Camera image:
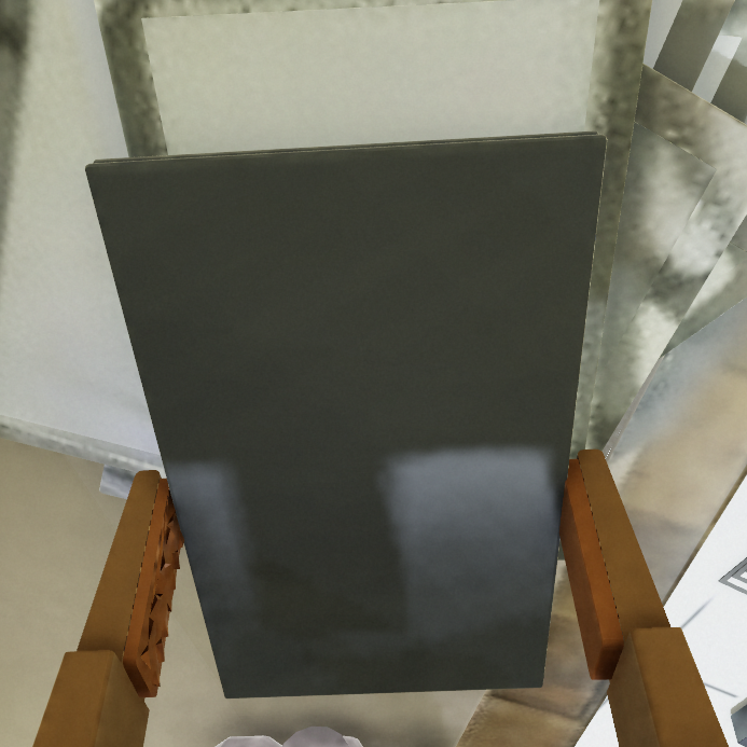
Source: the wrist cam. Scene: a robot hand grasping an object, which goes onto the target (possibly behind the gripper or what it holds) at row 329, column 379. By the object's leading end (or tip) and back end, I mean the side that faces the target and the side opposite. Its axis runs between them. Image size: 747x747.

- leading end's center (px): (367, 478)
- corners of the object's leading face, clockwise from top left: (88, 158), (603, 129), (540, 676), (226, 687)
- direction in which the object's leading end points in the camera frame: [0.00, -0.59, 0.81]
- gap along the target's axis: 24.9 mm
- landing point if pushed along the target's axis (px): (384, 399)
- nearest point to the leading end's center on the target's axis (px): (361, 403)
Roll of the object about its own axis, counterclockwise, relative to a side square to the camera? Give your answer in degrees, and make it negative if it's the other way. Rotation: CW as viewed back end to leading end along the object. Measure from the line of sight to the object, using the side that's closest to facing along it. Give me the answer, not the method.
3
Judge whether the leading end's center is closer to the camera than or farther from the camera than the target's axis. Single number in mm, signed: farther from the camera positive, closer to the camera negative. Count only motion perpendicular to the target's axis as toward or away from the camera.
14.9
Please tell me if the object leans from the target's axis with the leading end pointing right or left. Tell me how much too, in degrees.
left, 8°
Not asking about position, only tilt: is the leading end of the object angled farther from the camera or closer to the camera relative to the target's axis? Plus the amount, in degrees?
0°
